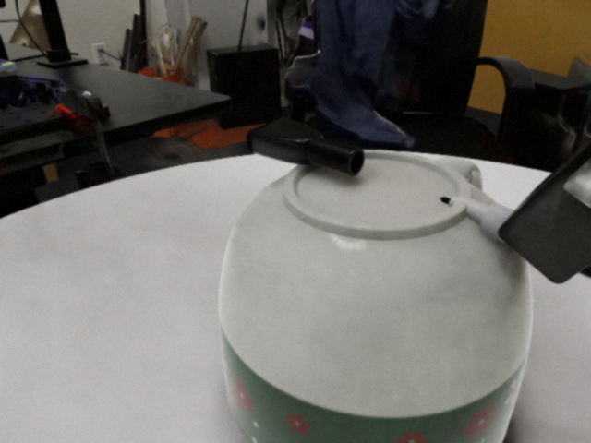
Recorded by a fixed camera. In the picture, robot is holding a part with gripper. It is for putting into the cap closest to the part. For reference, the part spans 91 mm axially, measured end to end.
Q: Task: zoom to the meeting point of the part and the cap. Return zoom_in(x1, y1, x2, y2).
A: zoom_in(290, 30, 540, 280)
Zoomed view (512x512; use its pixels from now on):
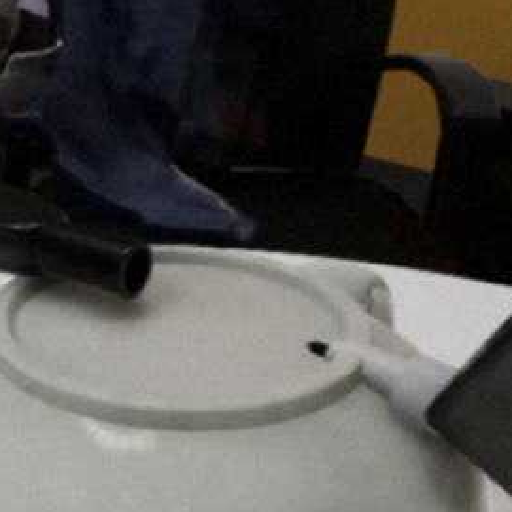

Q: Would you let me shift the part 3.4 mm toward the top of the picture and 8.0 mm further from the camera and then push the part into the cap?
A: Not yet. That move goes the wrong way. Tilt the part's rear end 5° toward the top of the picture and 3° nearer to the camera, pivoting on its leading end. Shift the part 3.4 mm toward the top of the picture and 8.0 mm nearer to the camera. Then push it straight in.
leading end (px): (305, 343)
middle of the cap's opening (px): (136, 271)
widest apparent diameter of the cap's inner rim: 44 px
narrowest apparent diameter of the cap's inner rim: 23 px
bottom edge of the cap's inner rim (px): (130, 292)
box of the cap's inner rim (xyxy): [123, 249, 149, 292]
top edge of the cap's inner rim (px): (143, 249)
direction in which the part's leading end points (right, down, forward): [-0.75, -0.40, 0.53]
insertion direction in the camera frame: [-0.75, -0.32, 0.59]
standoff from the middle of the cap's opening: 28.9 mm
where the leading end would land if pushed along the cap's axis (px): (153, 296)
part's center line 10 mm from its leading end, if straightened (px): (367, 362)
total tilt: 6°
